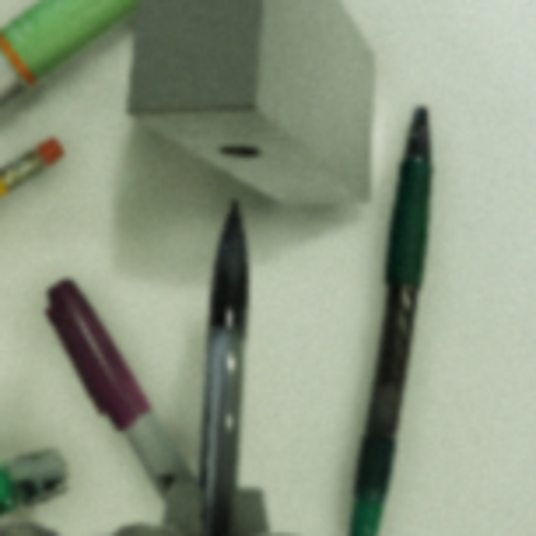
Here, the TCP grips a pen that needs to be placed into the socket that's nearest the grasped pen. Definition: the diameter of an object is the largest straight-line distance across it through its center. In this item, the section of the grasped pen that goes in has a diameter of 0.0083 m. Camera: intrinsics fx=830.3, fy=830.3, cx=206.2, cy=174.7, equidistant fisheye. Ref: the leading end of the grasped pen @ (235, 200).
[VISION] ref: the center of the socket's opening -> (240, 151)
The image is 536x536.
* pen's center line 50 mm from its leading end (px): (220, 431)
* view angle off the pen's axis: 73°
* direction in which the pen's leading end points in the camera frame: [0.07, -0.94, 0.33]
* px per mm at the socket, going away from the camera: 1.0
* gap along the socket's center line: 12 mm
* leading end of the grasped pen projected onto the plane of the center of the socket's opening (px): (238, 149)
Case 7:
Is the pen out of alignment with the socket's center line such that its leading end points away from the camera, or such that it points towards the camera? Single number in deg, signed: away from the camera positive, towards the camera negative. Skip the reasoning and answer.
+8
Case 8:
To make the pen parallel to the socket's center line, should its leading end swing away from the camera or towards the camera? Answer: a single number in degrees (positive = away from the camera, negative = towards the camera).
-8
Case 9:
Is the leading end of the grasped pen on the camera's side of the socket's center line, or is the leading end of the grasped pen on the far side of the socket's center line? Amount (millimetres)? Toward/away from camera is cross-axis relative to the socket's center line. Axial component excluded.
Can't tell exactly from this view: probably between 11 mm to the camera's side and 4 mm to the far side. I'd look again from closer, or from another side.
